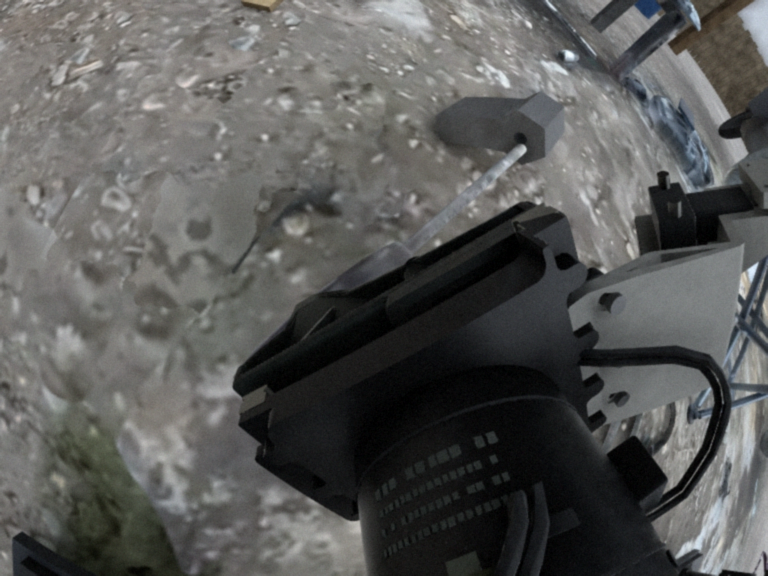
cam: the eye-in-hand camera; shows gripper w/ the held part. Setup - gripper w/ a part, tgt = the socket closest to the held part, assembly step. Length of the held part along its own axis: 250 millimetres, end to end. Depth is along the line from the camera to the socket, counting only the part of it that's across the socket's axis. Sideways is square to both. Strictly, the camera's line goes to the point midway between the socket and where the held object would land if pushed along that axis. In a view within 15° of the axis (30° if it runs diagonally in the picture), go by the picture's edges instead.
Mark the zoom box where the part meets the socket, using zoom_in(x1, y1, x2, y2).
zoom_in(470, 90, 570, 190)
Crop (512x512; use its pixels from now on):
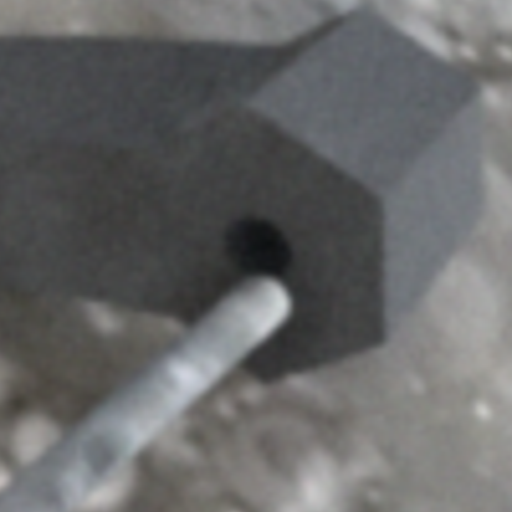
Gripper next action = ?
Tilt the part's back end 4° right and 6° towards the camera, pivoting on its leading end. Shift the part 0.0061 m left and 0.0030 m towards the camera. Then push it straight in.
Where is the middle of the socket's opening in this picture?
(257, 249)
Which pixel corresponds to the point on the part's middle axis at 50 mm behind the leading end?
(91, 447)
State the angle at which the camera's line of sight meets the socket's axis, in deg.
32°
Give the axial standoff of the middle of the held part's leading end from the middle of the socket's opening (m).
0.0043 m
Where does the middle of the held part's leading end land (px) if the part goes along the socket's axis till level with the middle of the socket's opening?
(275, 288)
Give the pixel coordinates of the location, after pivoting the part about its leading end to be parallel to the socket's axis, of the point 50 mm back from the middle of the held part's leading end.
(130, 446)
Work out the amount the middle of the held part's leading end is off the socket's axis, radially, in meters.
0.0068 m
